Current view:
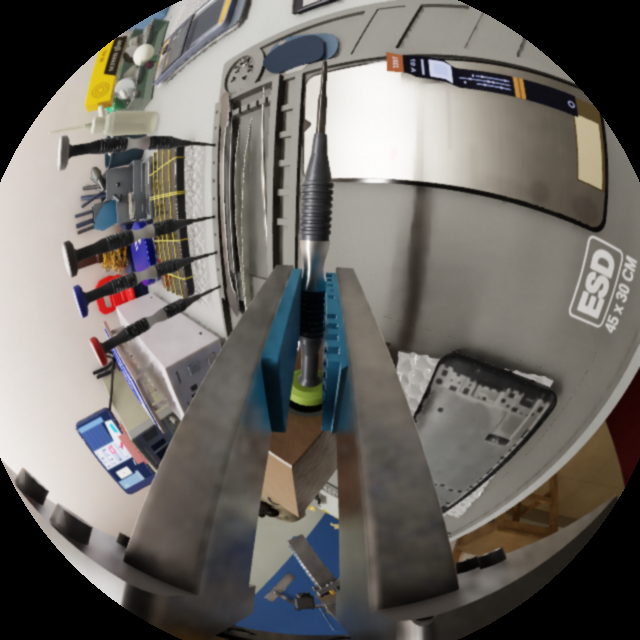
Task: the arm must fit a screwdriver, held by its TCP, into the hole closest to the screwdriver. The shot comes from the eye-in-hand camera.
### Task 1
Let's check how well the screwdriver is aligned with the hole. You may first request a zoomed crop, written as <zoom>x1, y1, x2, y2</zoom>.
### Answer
<zoom>160, 180, 440, 460</zoom>
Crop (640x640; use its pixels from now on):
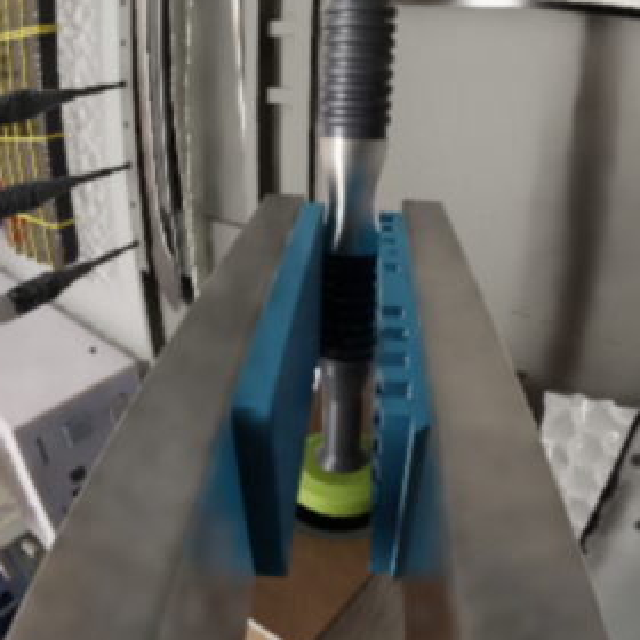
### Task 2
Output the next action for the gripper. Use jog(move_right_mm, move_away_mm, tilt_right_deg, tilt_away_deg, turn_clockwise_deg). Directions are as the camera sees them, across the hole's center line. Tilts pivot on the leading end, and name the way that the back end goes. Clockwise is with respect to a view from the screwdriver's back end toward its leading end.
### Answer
jog(-0.4, -0.3, -1, -3, 0)
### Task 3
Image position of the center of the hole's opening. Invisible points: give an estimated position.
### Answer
(338, 489)
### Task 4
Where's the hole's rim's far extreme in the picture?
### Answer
(338, 452)
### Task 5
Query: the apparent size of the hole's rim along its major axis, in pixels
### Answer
114 px
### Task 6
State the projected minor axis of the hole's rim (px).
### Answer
79 px
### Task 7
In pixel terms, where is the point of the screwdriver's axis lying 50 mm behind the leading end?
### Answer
(351, 199)
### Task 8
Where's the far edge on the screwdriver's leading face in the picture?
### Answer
(340, 447)
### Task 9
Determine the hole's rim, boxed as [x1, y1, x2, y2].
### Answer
[281, 452, 395, 532]
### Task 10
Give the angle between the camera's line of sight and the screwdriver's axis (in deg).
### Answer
49°
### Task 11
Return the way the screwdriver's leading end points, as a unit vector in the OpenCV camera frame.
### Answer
[-0.05, 0.91, 0.41]
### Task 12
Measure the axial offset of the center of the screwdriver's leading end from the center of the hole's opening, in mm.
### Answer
1.9 mm
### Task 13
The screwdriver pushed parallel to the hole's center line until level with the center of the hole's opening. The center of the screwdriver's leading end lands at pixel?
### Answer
(340, 488)
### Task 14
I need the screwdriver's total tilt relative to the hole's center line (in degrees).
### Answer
3°
